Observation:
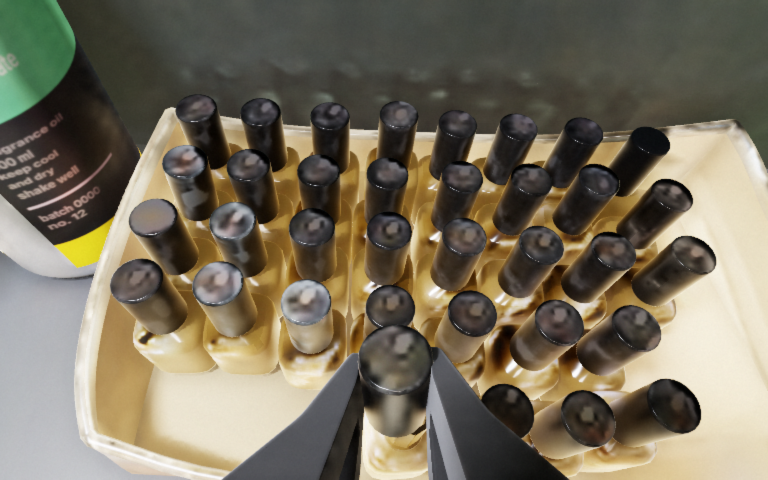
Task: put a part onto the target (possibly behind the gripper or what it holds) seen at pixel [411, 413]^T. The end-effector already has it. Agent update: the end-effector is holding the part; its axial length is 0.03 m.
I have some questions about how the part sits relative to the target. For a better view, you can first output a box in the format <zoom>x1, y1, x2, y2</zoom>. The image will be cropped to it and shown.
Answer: <zoom>310, 330, 450, 470</zoom>
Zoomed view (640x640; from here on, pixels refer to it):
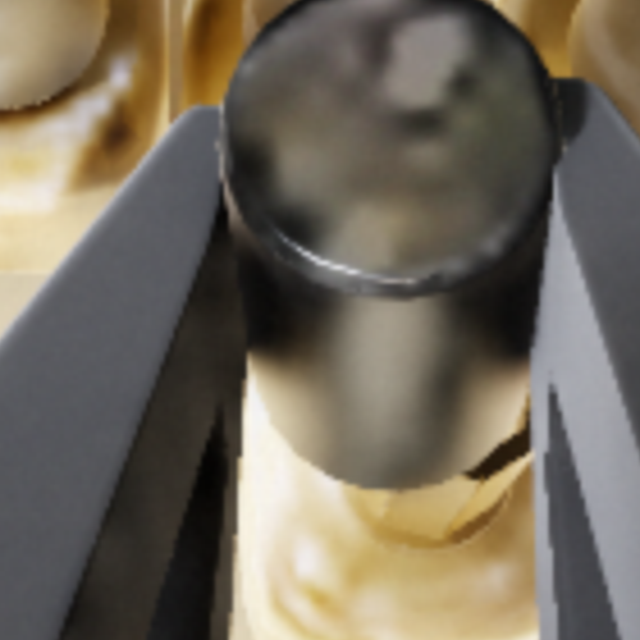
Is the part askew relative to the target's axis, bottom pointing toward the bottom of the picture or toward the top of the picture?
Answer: Down
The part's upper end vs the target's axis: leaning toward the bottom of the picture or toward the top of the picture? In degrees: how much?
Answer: Up, 8 deg
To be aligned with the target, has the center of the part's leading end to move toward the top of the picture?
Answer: Yes
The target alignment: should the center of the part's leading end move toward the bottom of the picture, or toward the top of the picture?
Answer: Up
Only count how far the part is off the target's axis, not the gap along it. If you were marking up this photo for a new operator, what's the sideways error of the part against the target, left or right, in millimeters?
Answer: Left, 6 mm
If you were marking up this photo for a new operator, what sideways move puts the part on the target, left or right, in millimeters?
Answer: Right, 6 mm
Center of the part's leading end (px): (392, 350)
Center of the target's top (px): (465, 381)
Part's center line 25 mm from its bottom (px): (391, 162)
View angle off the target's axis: 13 deg
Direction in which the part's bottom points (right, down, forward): [0.02, 0.62, 0.78]
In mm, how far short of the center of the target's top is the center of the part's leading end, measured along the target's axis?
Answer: Unclear when looking along the axis: probably 8 to 24 mm. A look from the side would help.
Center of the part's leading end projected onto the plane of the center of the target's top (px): (369, 406)
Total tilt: 9 deg
